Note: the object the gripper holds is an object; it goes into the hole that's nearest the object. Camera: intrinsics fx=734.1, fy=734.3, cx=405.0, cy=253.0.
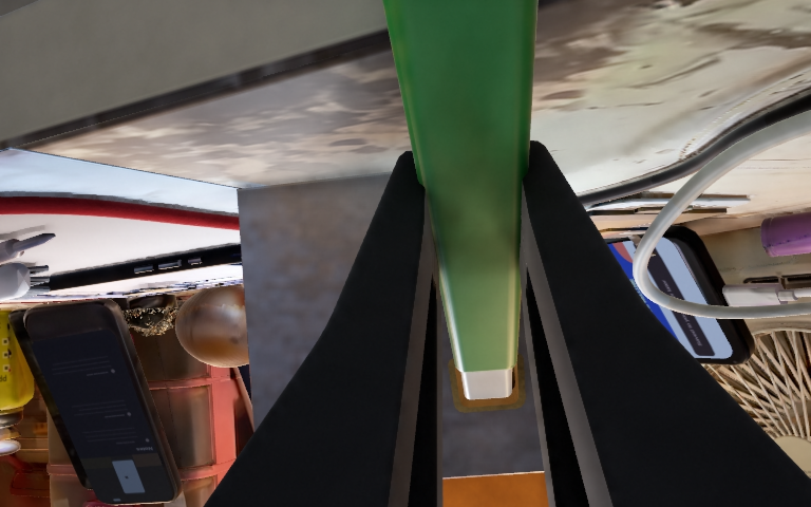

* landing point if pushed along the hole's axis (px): (487,382)
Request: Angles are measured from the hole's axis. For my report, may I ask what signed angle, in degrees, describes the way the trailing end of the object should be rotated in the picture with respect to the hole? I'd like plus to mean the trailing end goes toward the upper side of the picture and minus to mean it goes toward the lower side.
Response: -26°
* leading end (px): (487,384)
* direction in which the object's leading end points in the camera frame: [0.12, 0.50, 0.86]
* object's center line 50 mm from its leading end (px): (478,265)
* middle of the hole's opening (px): (487,383)
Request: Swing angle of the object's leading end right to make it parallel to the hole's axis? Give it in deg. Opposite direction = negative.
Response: -1
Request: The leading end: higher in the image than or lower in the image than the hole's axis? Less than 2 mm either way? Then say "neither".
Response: neither
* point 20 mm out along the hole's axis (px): (486,394)
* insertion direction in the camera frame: [0.12, 0.08, 0.99]
